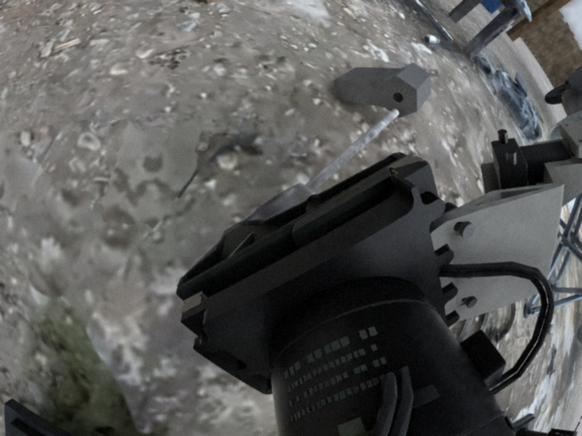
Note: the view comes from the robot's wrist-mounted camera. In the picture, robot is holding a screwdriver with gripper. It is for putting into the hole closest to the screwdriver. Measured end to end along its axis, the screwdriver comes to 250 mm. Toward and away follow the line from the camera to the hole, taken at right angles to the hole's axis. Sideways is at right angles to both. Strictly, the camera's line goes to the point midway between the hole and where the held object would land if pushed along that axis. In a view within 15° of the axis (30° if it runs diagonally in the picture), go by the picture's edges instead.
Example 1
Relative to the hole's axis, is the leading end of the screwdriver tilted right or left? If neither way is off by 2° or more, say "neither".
Right
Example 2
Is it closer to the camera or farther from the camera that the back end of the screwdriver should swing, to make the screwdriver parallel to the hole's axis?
Closer
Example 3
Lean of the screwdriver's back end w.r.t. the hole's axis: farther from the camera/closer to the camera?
Farther
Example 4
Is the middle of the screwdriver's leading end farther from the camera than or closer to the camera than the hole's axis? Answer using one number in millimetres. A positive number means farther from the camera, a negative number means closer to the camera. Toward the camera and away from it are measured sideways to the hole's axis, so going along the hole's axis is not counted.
9.9
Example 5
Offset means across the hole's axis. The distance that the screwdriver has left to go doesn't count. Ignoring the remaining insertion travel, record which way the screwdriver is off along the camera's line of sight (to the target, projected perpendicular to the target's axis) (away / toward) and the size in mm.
Away, 9.9 mm
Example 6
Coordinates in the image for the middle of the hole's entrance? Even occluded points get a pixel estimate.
[398, 97]
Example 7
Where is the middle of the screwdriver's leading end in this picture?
[395, 112]
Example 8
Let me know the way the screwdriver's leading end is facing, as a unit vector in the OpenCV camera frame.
[0.70, -0.64, 0.32]
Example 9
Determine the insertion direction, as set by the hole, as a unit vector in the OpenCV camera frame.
[0.62, -0.66, 0.42]
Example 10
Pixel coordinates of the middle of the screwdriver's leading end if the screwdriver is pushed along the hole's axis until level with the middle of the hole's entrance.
[398, 108]
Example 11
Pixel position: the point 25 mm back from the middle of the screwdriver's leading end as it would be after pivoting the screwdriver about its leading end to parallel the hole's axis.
[386, 122]
